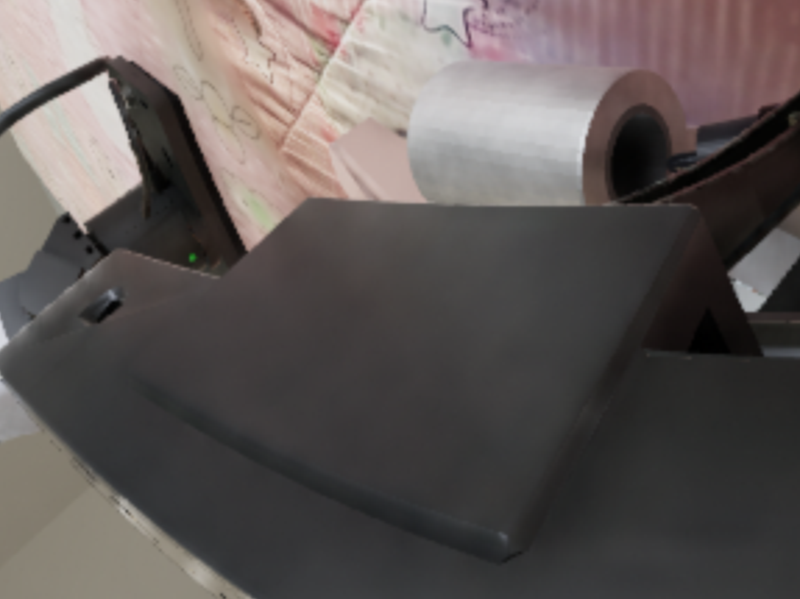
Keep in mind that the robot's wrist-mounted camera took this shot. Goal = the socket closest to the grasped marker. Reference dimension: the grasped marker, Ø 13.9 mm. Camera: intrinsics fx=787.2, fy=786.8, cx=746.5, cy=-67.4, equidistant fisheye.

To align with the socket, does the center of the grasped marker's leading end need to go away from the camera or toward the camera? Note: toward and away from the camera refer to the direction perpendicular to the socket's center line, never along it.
Toward
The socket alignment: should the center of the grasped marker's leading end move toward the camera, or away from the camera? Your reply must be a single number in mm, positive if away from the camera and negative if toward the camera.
-4.5
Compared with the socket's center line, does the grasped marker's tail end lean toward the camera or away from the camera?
Away
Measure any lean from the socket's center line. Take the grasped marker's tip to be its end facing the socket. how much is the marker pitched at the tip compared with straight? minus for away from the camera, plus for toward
+9°
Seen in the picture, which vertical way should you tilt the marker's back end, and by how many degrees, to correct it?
Down, 14°
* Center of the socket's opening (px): (640, 162)
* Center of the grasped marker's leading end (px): (666, 165)
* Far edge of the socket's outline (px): (667, 165)
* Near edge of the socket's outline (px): (611, 159)
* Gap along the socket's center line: 2.2 mm
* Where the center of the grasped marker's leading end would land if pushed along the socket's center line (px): (655, 164)
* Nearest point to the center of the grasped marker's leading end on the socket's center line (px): (651, 164)
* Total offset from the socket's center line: 4.5 mm
